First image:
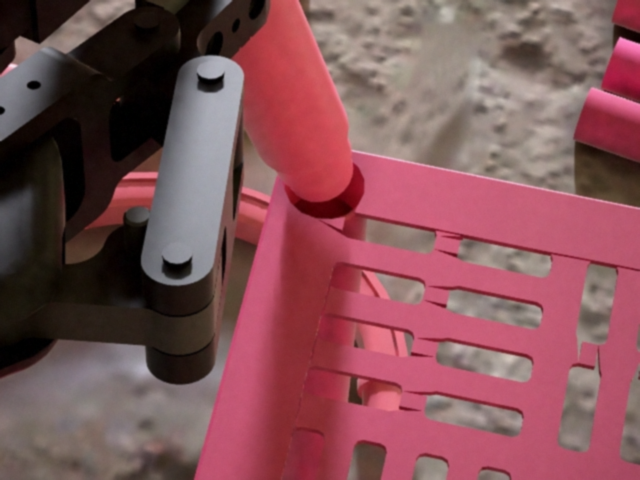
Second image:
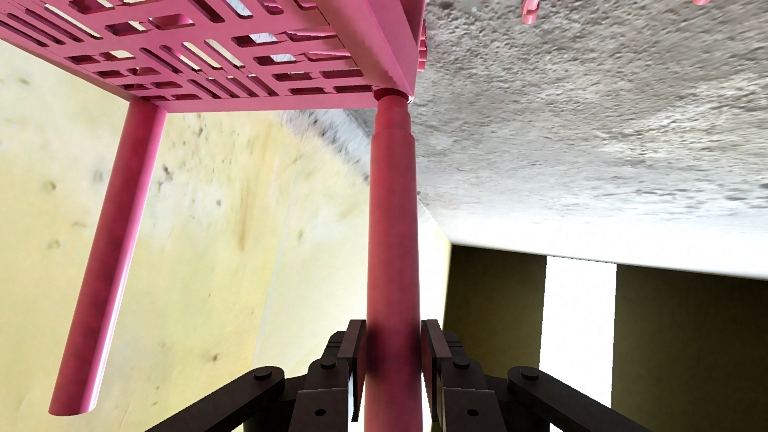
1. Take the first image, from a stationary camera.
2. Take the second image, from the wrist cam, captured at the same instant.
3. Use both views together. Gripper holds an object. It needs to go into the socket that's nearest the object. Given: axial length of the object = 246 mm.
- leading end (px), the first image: (319, 171)
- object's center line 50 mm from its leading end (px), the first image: (279, 85)
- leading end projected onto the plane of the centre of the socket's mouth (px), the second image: (394, 97)
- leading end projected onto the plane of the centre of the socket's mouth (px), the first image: (319, 182)
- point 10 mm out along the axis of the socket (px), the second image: (388, 112)
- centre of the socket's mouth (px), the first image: (324, 185)
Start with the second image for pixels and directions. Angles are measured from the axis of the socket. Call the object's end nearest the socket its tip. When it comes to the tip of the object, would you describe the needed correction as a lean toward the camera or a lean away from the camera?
Toward
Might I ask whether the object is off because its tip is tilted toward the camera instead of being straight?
No
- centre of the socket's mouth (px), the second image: (391, 96)
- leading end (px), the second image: (392, 106)
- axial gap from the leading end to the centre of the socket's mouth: 5.5 mm
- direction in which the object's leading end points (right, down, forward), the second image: [0.01, -0.93, 0.37]
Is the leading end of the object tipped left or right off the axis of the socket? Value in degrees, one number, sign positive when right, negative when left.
-7
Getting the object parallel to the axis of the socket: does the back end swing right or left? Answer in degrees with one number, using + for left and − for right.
7
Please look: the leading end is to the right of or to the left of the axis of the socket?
right
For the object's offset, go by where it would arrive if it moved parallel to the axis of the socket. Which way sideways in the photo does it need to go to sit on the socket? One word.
left
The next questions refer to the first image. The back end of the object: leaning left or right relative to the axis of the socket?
left
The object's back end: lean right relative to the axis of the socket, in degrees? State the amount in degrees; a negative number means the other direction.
-13
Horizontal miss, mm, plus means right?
-1.5 mm
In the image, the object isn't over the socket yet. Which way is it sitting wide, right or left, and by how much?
Left, 1.5 mm
